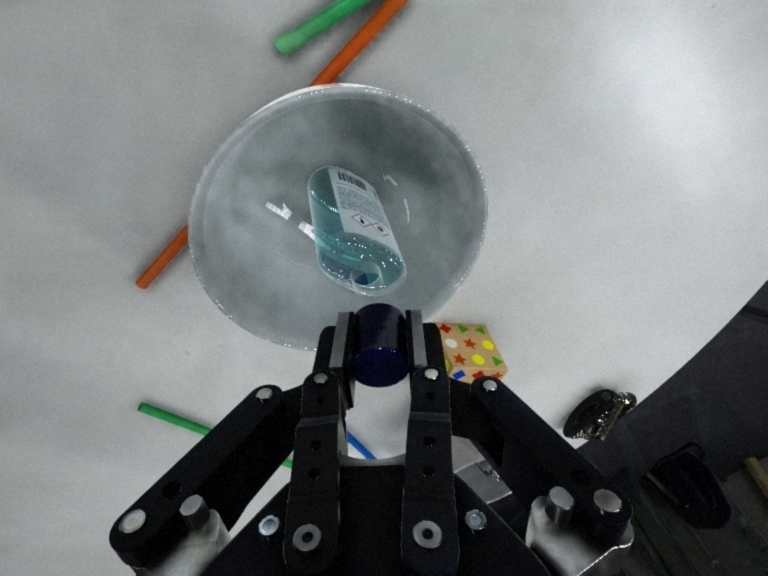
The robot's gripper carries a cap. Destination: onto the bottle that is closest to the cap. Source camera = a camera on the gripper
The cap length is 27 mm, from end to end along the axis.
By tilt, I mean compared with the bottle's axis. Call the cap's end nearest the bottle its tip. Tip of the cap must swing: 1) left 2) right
1

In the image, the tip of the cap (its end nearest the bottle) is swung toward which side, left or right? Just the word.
right

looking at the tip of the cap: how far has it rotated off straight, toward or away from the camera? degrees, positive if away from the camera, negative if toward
+2°

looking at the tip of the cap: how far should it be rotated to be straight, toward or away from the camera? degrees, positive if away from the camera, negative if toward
-2°

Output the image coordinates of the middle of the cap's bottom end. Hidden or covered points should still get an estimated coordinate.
(379, 322)

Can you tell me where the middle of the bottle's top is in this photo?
(365, 273)

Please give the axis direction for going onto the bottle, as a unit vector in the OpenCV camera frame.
[-0.20, -0.63, 0.75]

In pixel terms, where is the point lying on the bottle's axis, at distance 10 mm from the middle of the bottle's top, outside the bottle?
(369, 285)

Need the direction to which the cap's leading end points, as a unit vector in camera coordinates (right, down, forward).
[-0.01, -0.64, 0.77]

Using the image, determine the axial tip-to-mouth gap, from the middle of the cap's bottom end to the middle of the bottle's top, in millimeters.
35.8

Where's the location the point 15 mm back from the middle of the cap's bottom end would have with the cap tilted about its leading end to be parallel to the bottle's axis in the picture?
(385, 347)

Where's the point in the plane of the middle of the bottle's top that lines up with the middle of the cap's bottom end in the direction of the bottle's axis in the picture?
(365, 274)
